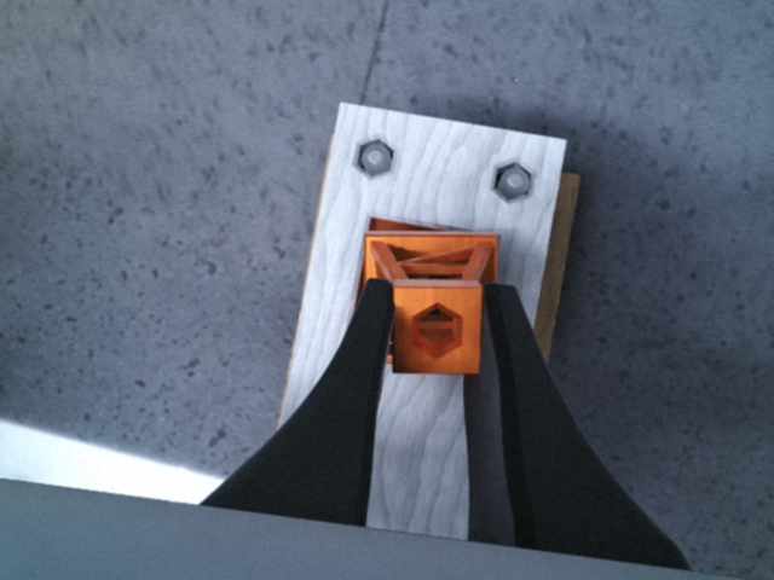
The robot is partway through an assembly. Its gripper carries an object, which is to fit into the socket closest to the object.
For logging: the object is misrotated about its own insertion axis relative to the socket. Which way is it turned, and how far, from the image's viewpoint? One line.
counterclockwise 10 degrees
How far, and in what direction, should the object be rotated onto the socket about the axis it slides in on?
10 degrees clockwise
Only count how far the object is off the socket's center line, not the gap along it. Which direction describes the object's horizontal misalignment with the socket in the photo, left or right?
Right
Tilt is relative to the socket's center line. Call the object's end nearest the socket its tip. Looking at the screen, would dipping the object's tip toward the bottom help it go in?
Yes
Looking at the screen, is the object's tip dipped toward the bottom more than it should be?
No
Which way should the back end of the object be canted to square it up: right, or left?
It should be canted left.
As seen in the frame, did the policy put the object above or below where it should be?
Below
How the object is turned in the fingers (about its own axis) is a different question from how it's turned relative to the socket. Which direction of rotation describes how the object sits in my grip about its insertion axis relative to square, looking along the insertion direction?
Counterclockwise
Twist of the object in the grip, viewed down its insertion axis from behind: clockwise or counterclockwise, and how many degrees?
Counterclockwise 6°
